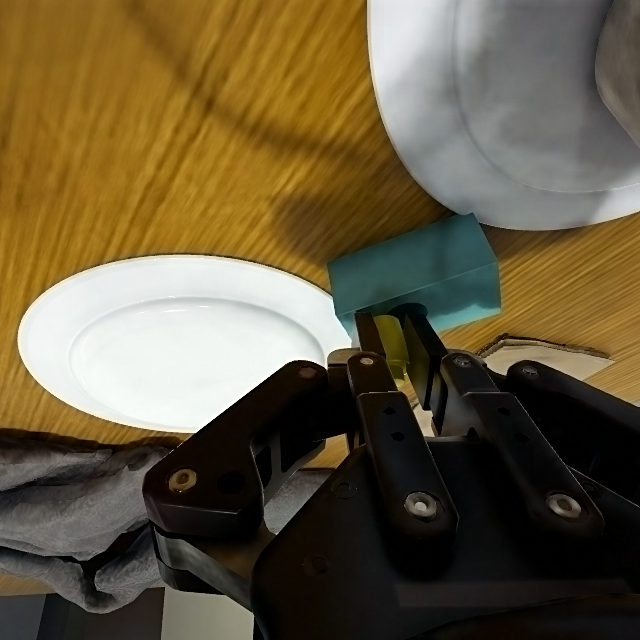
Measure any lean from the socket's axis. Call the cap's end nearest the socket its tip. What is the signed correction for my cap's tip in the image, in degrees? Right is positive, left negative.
-3°
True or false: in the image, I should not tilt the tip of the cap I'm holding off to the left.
False
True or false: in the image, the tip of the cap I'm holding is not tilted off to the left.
True
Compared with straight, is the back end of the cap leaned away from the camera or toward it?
Away from the camera
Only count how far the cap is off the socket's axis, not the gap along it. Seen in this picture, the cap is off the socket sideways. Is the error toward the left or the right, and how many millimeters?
Toward the left, 11 mm
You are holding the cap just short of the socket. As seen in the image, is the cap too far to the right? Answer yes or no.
No
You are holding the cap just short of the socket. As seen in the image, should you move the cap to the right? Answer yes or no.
Yes
